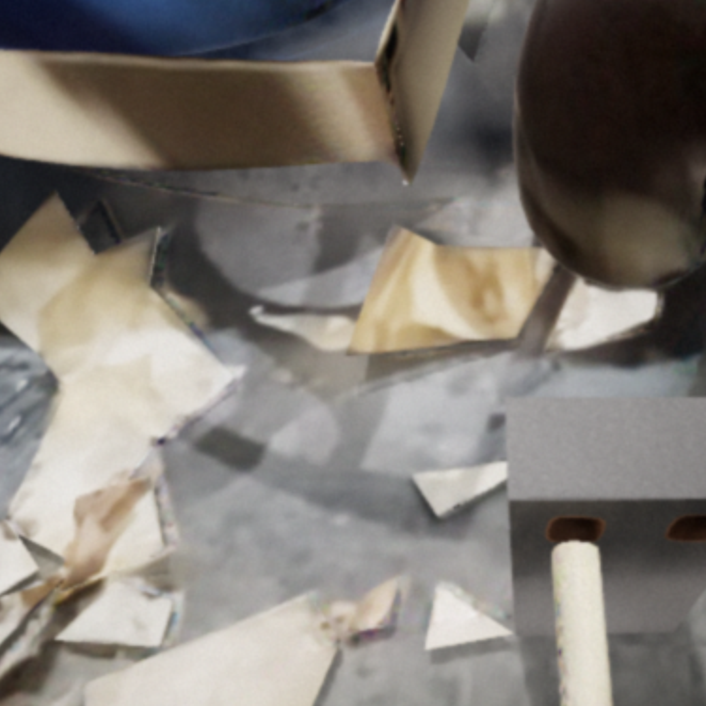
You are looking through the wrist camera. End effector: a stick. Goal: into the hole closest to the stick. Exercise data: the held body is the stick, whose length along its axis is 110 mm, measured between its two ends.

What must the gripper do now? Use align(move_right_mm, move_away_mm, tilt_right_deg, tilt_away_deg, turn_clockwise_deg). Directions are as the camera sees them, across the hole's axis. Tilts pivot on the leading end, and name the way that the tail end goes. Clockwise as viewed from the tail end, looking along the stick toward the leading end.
align(0.5, 6.8, -1, 0, 0)
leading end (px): x=574, y=548
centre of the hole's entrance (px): x=575, y=530
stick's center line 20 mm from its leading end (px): x=580, y=625
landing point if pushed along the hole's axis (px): x=572, y=515
